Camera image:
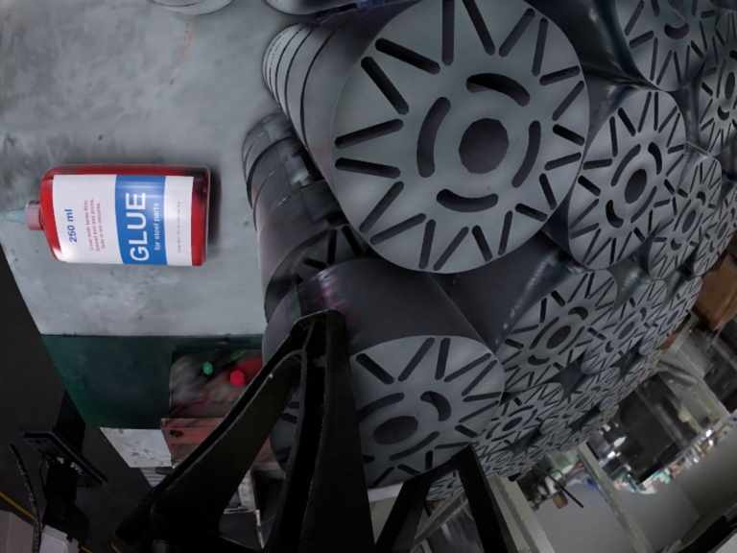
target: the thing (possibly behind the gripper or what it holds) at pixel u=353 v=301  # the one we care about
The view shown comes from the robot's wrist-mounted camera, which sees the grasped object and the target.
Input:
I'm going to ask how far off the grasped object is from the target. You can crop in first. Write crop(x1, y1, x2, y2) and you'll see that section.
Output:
crop(180, 140, 530, 490)
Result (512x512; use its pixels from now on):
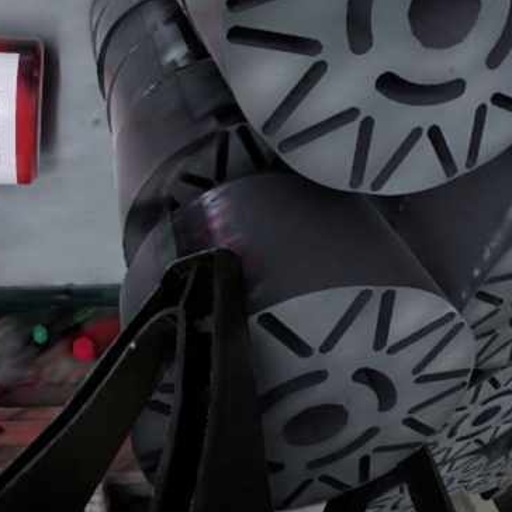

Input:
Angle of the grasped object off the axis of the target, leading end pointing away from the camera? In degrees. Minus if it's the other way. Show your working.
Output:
If it were straight, the grasped object would be seen about 50° from end-on
It's seen about 44° from end-on
Its rear end leans 50 - 44 = 6° nearer to the camera, so its leading end points further from the camera
So: 6

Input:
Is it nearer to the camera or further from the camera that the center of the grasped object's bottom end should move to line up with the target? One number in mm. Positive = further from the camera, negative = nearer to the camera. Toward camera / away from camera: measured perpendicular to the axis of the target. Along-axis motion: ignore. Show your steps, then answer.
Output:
Leading end at [265, 301], target at [254, 235]
Gap along the axis ≈ 22.2 mm
Pushed straight on, it lands at [243, 246]
Its miss has a component of 5.9 px further from the camera
Scale that way ≈ 2.52 px/mm
Offset = 5.9 / 2.52 = 2.3 mm
So: -2.3

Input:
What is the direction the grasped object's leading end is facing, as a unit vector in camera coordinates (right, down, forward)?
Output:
[-0.27, -0.49, 0.83]

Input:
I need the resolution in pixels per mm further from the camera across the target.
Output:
2.5

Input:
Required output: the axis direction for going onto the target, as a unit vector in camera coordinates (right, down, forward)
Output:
[-0.30, -0.59, 0.75]
